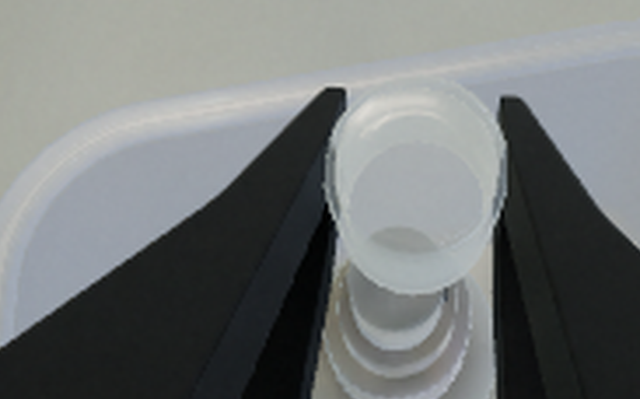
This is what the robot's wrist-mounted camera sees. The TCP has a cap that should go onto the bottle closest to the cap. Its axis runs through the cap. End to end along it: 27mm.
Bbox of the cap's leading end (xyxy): [339, 134, 492, 295]

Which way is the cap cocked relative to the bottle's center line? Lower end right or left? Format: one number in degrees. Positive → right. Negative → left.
+1
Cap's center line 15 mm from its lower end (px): (416,185)
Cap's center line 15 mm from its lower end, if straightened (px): (417,171)
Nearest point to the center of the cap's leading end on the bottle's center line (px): (397,270)
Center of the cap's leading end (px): (416,210)
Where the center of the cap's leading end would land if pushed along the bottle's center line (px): (416,215)

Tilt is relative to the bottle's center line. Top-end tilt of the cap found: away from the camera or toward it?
The top end is tilted 7° toward the camera.

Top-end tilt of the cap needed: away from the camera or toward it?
The top end needs tilting 7° away from the camera.
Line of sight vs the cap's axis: 11 degrees
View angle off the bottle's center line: 14 degrees

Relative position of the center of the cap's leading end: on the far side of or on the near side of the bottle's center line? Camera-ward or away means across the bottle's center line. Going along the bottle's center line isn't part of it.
Far side
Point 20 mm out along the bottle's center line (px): (396,229)
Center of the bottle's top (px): (397,274)
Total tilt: 7 degrees
